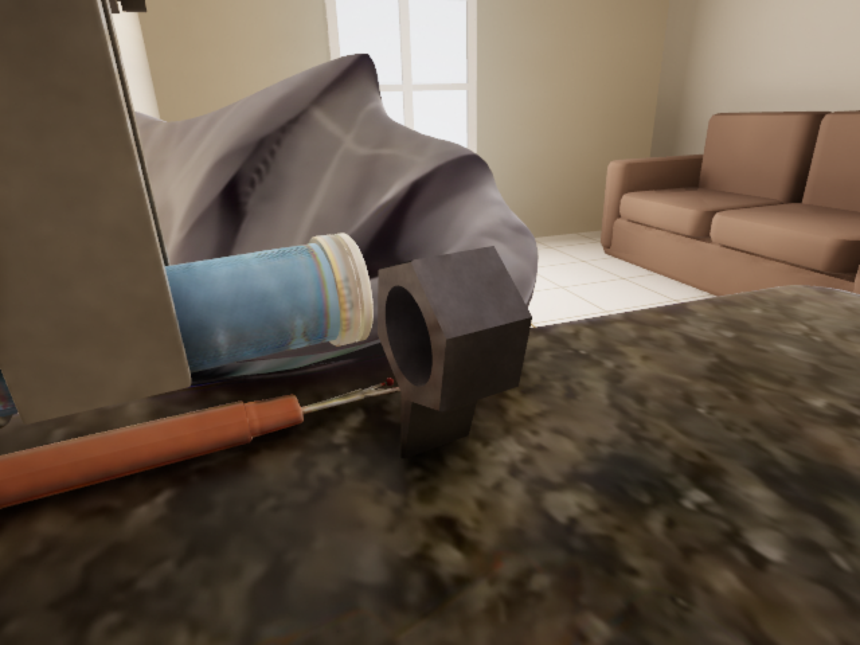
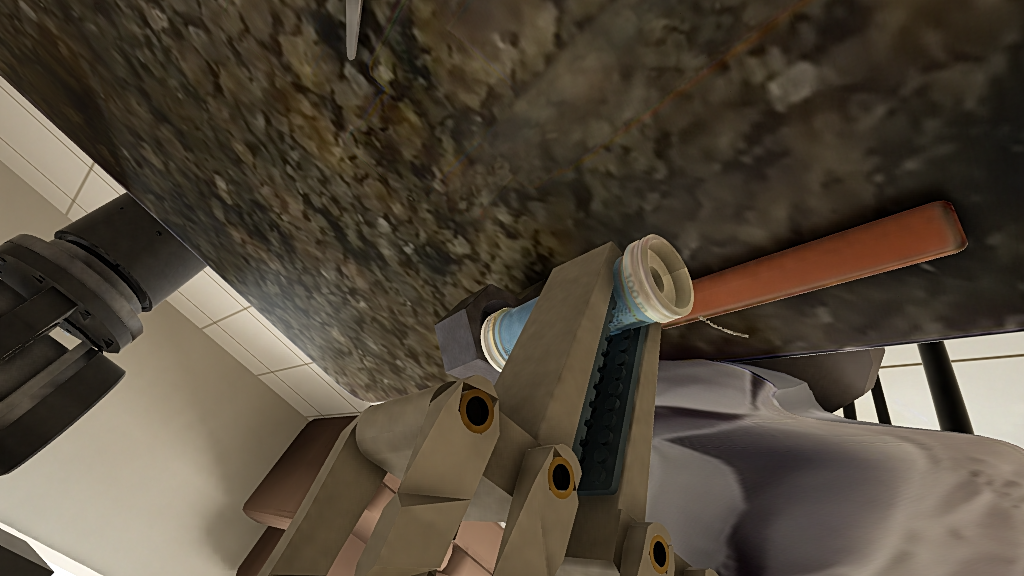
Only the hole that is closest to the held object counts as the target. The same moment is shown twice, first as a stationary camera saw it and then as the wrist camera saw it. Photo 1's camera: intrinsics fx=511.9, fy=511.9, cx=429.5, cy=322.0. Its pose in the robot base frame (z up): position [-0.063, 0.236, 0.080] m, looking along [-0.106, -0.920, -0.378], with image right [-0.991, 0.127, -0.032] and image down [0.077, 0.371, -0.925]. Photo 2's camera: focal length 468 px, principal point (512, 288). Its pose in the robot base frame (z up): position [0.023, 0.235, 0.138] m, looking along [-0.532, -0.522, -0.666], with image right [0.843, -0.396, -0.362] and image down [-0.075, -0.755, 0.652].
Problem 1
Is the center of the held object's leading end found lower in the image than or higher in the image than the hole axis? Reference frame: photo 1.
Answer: higher
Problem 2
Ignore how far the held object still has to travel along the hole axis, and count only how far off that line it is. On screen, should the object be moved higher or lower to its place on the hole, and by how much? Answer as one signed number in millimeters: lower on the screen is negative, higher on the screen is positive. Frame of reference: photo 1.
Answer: -11.9 mm
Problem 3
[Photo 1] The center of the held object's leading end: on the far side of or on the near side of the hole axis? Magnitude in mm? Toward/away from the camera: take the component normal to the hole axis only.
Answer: 8.1 mm to the near side
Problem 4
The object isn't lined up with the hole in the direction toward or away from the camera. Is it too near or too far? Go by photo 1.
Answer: Too near
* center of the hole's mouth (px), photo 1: (407, 336)
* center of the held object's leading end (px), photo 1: (354, 286)
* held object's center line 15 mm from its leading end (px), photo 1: (273, 302)
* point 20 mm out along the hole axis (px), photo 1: (315, 359)
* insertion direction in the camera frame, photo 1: [0.87, -0.21, 0.44]
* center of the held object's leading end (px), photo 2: (504, 343)
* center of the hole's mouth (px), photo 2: (504, 328)
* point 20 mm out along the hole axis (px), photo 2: (542, 311)
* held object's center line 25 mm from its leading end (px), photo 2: (560, 320)
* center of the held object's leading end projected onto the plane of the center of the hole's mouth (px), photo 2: (482, 352)
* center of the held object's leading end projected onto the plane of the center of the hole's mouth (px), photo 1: (410, 276)
